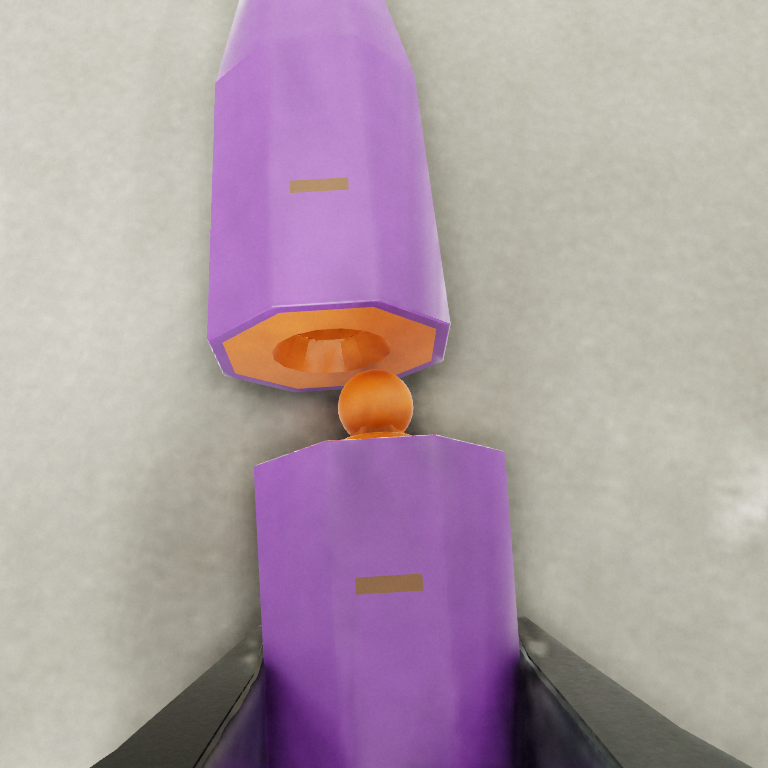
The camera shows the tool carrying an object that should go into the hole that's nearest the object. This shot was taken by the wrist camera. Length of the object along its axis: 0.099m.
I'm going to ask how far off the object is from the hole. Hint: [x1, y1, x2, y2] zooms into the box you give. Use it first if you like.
[190, 210, 580, 600]
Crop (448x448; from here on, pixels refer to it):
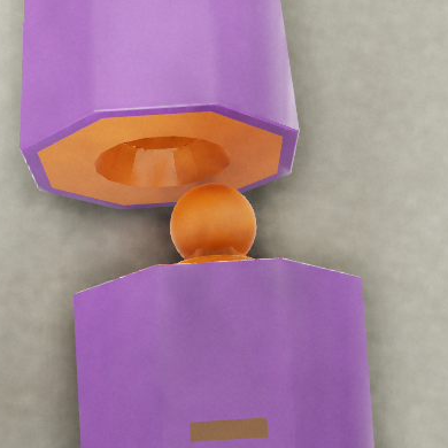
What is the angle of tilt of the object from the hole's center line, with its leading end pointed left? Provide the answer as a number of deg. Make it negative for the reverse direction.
-0.6
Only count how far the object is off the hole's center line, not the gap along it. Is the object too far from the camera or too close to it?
Too far from the camera, by 2 mm.
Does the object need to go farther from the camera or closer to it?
Closer to the camera, by 2 mm.
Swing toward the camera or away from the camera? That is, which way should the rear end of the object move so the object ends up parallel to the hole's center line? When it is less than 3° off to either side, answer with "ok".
ok
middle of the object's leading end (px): (210, 186)
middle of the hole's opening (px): (162, 162)
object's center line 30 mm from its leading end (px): (225, 421)
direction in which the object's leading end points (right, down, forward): [-0.06, -0.94, 0.33]
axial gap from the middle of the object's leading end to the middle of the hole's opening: 0.3 cm
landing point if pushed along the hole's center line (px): (209, 165)
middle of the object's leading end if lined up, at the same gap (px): (164, 183)
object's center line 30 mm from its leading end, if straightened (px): (228, 422)
